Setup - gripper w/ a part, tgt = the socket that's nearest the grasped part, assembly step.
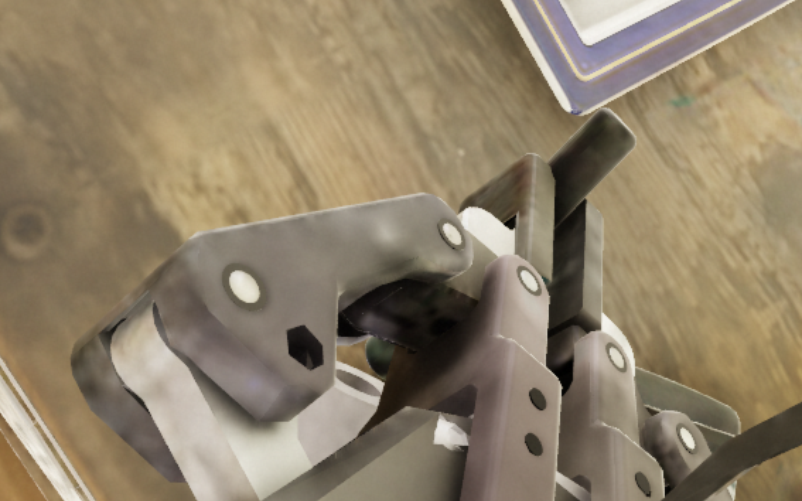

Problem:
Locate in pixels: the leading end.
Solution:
(377, 364)
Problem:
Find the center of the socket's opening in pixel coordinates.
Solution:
(356, 382)
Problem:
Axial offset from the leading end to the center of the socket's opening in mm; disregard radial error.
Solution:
6.0 mm
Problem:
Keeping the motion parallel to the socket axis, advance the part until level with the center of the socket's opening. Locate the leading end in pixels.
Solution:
(365, 389)
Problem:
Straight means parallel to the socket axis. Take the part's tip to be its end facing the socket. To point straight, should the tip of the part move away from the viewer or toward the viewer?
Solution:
toward
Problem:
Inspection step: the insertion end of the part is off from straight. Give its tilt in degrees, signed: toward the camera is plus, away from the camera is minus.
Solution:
-12°
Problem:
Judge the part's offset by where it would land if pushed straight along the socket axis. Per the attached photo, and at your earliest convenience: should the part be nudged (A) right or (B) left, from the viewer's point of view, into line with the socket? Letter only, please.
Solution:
B
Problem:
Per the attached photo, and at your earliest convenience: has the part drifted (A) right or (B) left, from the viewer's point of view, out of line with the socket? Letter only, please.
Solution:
A
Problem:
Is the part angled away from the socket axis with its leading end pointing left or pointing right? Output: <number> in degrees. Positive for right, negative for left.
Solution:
-19
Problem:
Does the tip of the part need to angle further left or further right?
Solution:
Further right
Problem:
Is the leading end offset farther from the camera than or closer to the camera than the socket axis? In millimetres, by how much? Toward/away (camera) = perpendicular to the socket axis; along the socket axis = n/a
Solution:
2.5 mm closer
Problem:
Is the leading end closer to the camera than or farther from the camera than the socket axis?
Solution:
closer
